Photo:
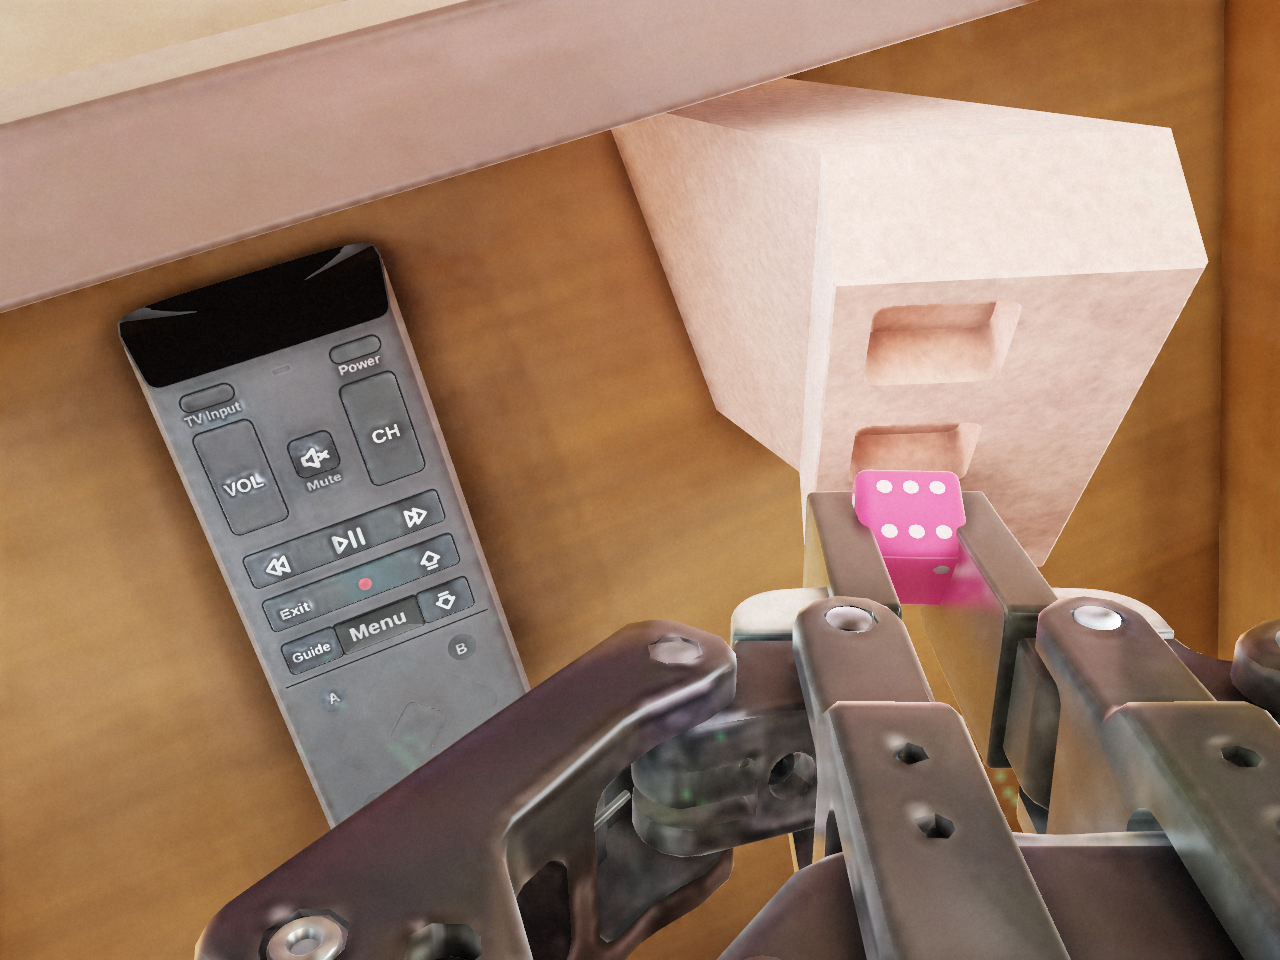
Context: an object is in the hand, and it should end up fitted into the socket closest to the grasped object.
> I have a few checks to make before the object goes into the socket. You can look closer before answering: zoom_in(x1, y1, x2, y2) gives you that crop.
zoom_in(770, 330, 1080, 640)
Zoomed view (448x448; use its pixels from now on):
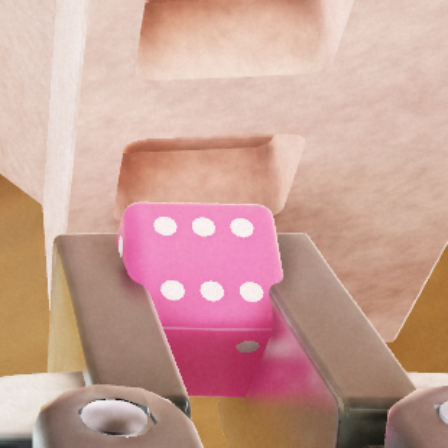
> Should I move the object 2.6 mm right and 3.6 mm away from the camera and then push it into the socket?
No. Tilt the object's back end 7.7 deg away from the camera, pivoting on its leading end. Roll it 5.3 deg counterclockwise, as seen from its back end. Then make that move, and slide it straight in.
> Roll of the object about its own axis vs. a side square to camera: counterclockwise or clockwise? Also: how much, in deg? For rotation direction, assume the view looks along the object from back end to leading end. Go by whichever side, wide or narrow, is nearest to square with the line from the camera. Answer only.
clockwise, 14.6 deg
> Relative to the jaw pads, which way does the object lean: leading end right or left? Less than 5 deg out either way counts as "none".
none
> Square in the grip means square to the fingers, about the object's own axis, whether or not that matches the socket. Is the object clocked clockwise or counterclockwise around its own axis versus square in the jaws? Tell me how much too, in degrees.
clockwise, 1.6 deg
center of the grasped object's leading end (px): [185, 238]
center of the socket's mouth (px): [205, 180]
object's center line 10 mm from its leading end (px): [196, 327]
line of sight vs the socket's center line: 61.7 deg
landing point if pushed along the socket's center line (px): [177, 166]
